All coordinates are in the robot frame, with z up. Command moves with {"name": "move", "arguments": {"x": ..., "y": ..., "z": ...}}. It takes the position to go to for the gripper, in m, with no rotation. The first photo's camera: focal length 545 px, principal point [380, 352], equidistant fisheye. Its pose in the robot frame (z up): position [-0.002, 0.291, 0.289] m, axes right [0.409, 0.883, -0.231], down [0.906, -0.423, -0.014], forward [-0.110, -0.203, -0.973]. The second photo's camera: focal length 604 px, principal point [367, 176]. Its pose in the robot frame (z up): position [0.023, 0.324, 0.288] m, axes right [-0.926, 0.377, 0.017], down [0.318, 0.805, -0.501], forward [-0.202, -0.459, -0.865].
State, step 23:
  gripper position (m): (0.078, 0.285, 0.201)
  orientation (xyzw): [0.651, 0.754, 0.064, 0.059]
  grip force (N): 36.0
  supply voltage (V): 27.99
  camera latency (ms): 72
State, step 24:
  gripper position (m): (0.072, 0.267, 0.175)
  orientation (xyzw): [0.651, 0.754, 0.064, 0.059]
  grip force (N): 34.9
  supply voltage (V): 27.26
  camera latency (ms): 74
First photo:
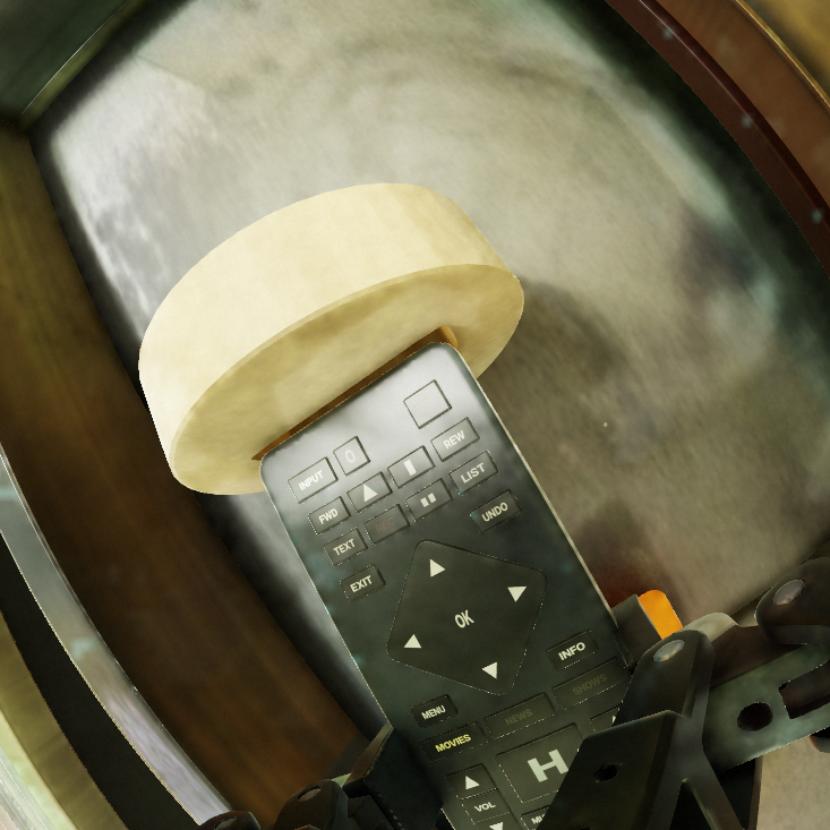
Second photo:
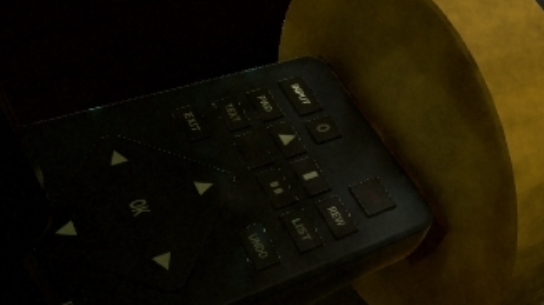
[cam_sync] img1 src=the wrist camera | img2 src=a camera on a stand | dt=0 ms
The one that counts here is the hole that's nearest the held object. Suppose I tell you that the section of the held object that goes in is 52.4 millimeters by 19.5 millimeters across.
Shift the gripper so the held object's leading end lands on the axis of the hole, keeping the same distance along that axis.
{"name": "move", "arguments": {"x": 0.073, "y": 0.266, "z": 0.171}}
